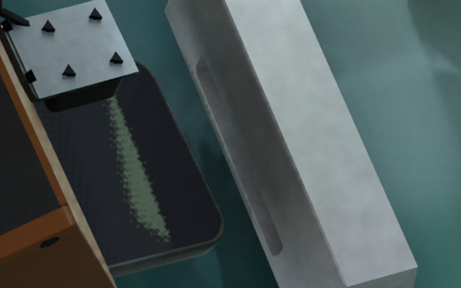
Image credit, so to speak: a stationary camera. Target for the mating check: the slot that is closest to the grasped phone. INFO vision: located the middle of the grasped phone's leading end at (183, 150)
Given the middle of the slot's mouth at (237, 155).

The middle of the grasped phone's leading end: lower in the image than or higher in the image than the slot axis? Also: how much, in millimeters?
Higher, 6.6 mm

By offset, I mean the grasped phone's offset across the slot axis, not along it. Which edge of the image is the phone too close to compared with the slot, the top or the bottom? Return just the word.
top

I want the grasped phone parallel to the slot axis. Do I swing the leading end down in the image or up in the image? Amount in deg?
Up, 1.3 deg

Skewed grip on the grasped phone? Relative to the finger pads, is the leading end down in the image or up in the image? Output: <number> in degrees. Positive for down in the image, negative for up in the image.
-0.4

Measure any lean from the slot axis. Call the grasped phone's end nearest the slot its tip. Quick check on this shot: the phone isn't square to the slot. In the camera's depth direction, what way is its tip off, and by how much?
Away from the camera, 14.5°

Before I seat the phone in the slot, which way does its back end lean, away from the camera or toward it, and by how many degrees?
Toward the camera, by 14.5 degrees.

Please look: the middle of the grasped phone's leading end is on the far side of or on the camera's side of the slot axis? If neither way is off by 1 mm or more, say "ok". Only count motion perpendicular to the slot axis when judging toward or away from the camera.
Far side
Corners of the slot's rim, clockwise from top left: (202, 52), (283, 247), (274, 261), (194, 69)
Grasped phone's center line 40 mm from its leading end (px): (92, 170)
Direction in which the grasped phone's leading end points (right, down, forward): [0.78, -0.18, 0.61]
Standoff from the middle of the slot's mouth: 17.5 mm
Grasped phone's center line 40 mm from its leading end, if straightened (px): (81, 175)
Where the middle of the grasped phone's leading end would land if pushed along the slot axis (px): (226, 140)
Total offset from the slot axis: 9.7 mm
